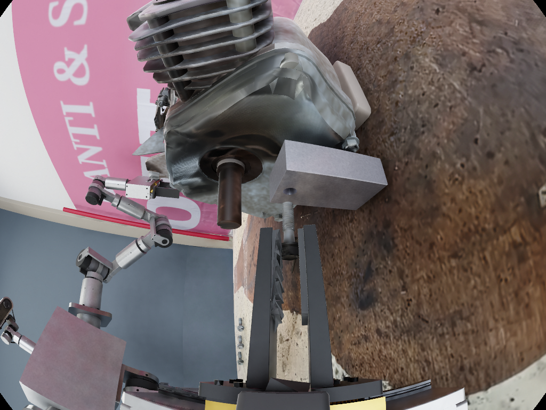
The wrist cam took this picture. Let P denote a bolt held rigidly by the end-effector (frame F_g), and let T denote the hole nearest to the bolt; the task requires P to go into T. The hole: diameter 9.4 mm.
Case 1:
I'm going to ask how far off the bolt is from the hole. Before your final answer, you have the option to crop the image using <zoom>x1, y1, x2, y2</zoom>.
<zoom>240, 170, 340, 270</zoom>
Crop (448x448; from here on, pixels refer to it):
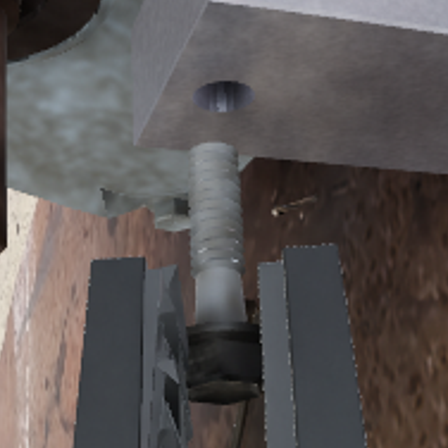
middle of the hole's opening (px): [223, 96]
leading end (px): [212, 156]
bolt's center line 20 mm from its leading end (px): [218, 277]
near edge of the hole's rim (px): [222, 81]
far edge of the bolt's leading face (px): [213, 169]
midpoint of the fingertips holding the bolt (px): [221, 322]
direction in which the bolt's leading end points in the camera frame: [-0.01, -0.85, 0.53]
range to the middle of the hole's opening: 15.3 cm
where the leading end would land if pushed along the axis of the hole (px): [210, 109]

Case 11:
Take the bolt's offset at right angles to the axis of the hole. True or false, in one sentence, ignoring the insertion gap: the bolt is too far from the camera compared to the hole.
True, it is too far from the camera.

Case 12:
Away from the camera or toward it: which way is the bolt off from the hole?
away

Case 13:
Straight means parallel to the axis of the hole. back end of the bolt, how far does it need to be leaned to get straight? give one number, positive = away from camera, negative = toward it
+6°

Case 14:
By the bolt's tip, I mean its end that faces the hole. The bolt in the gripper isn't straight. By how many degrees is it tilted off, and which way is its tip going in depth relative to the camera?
6°, tip away from the camera
